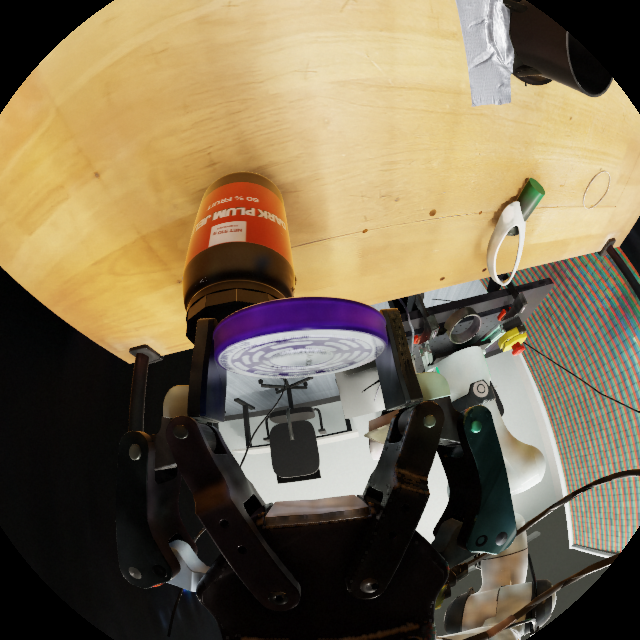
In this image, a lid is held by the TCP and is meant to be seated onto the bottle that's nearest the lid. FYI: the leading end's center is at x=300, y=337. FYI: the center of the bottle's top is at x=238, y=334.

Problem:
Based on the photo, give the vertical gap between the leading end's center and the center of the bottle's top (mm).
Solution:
24.8 mm

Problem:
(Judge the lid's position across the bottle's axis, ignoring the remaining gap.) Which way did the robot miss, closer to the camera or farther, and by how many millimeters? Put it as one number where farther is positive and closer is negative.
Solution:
-35.9 mm

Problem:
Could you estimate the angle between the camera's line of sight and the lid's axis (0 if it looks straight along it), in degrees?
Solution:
70.1 degrees

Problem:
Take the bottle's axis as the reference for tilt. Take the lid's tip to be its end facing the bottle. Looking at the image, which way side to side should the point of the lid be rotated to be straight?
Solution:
Left

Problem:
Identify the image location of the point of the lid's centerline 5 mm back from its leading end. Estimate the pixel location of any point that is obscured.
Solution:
x=301, y=350

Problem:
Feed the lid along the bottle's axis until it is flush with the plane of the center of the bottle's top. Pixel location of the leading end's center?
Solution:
x=292, y=288

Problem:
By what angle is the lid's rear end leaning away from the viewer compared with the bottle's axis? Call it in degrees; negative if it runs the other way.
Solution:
9.2

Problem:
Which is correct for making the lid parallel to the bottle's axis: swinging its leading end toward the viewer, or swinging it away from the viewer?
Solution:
away
